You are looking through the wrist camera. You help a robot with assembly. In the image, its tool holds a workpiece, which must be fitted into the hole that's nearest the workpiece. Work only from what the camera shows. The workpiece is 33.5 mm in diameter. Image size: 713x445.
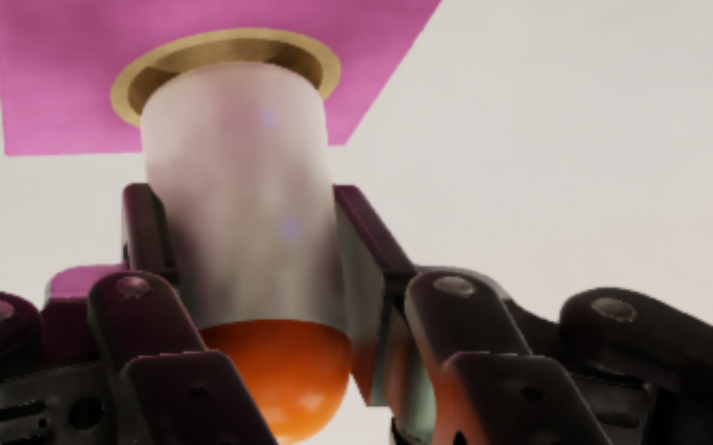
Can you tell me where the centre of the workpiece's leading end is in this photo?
(229, 107)

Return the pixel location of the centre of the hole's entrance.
(224, 89)

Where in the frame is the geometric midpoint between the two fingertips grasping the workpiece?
(233, 232)

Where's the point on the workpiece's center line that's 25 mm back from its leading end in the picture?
(243, 229)

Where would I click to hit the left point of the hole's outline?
(128, 102)

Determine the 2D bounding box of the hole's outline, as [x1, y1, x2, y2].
[128, 38, 323, 131]

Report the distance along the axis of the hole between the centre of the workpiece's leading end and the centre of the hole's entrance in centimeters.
0.38 cm

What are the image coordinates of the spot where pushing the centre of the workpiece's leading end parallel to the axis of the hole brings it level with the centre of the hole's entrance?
(227, 89)

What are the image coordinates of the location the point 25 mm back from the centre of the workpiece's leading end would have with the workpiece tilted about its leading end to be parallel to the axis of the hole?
(247, 234)

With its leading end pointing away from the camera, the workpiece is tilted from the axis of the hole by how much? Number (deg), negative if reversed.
6

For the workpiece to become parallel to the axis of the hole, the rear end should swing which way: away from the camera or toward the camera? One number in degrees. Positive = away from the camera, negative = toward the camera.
6

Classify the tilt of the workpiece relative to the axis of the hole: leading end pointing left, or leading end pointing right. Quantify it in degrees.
Right, 1°

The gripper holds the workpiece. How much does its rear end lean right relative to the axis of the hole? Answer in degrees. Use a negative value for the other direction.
-1

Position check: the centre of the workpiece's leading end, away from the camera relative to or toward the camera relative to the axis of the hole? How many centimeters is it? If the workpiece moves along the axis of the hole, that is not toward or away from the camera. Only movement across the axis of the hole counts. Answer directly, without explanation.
Away, 0.03 cm

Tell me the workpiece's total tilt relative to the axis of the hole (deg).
6°
